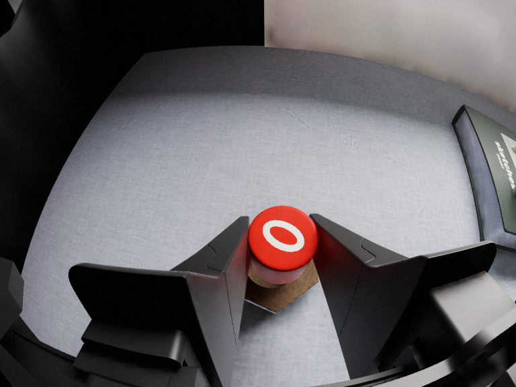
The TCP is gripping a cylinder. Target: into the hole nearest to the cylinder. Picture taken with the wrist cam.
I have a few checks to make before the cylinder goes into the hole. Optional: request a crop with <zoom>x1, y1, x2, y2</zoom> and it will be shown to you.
<zoom>210, 210, 330, 330</zoom>
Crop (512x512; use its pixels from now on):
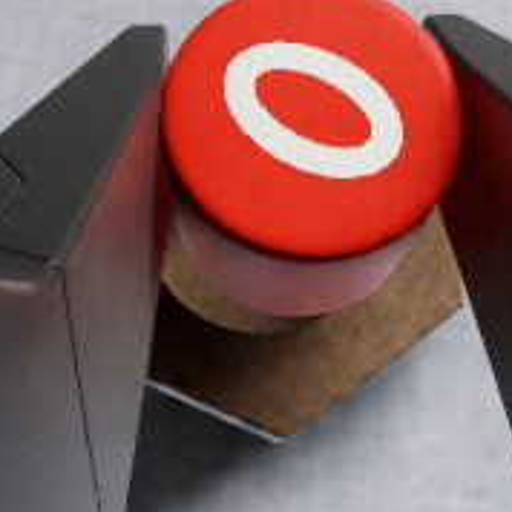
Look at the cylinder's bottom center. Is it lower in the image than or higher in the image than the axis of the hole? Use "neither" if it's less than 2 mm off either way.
neither
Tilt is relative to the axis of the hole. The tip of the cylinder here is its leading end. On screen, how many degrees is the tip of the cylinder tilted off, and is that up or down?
2°, down
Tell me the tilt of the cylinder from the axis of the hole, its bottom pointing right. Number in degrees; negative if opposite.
0
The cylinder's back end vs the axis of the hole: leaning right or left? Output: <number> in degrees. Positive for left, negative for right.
0
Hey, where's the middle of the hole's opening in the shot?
[261, 219]
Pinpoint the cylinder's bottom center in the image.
[295, 201]
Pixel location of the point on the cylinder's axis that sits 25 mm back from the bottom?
[309, 125]
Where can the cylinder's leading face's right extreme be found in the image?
[414, 196]
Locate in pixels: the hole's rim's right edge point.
[376, 216]
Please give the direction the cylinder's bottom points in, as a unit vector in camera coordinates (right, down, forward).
[0.03, 0.53, 0.85]
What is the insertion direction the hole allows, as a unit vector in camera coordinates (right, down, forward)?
[0.03, 0.50, 0.86]
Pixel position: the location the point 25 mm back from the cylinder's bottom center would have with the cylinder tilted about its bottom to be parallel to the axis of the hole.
[310, 133]
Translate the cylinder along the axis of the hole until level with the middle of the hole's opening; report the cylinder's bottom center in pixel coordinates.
[290, 223]
